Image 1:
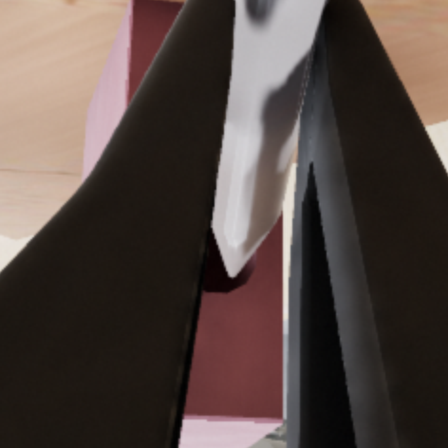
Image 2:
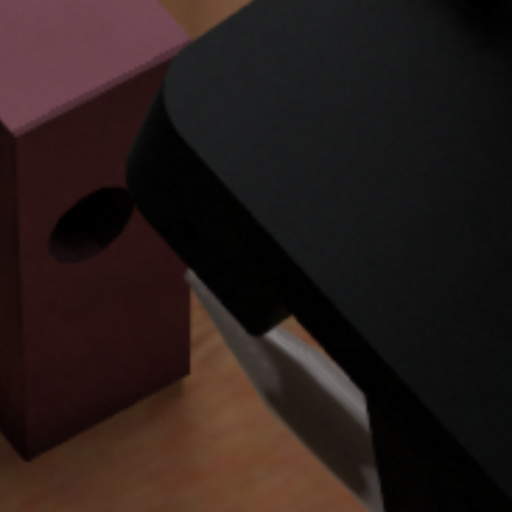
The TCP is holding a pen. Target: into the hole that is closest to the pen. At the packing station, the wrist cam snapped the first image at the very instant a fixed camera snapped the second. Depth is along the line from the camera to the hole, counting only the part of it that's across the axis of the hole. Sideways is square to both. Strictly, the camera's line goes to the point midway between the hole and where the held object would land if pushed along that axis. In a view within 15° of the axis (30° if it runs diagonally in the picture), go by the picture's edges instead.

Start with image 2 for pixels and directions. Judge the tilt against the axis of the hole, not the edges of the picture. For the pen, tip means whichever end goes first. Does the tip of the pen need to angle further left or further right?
Further right
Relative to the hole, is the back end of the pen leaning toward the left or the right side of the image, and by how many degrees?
Toward the right side, 4 degrees
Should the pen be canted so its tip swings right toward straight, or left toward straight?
Right
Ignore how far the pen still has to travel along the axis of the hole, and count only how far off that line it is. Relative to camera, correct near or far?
Far
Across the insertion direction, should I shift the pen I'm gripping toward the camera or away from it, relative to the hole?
I should shift it away from the camera.
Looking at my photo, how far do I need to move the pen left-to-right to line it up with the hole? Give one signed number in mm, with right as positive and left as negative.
-4.3 mm
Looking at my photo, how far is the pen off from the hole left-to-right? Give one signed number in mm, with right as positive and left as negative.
+4.3 mm
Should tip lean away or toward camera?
away
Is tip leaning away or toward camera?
toward
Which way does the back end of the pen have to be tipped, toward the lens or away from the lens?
Toward the lens
